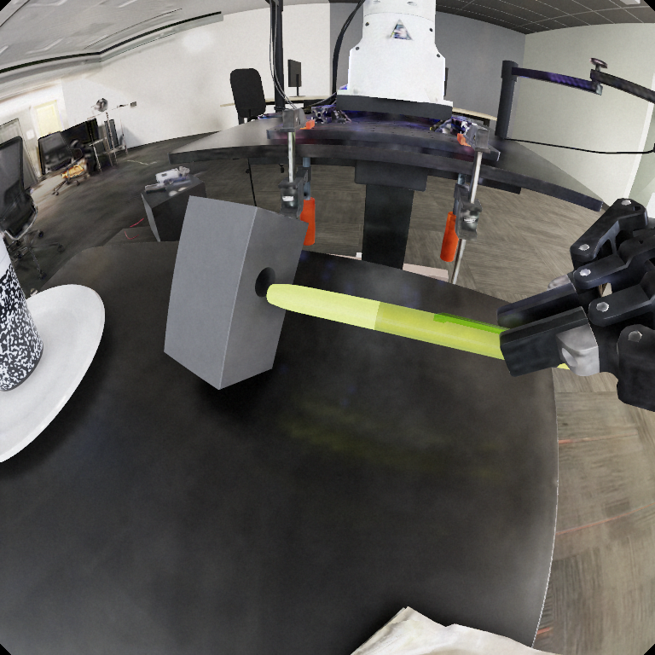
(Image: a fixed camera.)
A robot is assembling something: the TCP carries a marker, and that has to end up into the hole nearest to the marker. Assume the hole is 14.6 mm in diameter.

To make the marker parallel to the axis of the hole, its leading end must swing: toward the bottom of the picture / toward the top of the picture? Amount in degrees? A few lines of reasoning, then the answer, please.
Leading end at [270, 293]
50 mm back along its center line: [375, 315]
If it were straight, that would be at [366, 331]
The difference has a component of 18.1 px toward the top of the picture
At about 2.38 px/mm, that's 18.1 / 2.38 = 7.6 mm
Its back end leans asin(7.6 / 50) = 9° that way, so its leading end points toward the bottom of the picture
=> 9 deg up

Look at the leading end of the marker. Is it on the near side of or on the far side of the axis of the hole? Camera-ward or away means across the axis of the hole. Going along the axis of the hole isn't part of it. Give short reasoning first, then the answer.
Leading end at [270, 293], hole at [265, 282]
Gap along the axis ≈ 2.1 mm
Pushed straight in, it lands at [266, 291]
Its miss has a component of 4.6 px to the far side
Scale that way ≈ 1.21 px/mm
Offset = 4.6 / 1.21 = 3.8 mm
=> Far side

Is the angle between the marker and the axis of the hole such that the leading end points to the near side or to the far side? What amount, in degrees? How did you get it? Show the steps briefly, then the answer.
If it were straight, the marker would be seen about 56° from end-on
It's seen about 66° from end-on
Its back end leans 66 - 56 = 10° to the far side, so its leading end points to the near side
=> 10 deg to the near side

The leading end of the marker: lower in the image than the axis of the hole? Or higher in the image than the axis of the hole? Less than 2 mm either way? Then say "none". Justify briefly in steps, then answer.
Leading end at [270, 293], hole at [265, 282]
Gap along the axis ≈ 2.1 mm
Pushed straight in, it lands at [266, 291]
Its miss has a component of 8.4 px toward the bottom of the picture
Scale that way ≈ 2.13 px/mm
Offset = 8.4 / 2.13 = 3.9 mm
=> Lower

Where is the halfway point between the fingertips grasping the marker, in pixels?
[504, 343]

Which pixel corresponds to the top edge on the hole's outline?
[271, 267]

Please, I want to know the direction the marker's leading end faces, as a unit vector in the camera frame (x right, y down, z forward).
[-0.95, -0.22, 0.22]
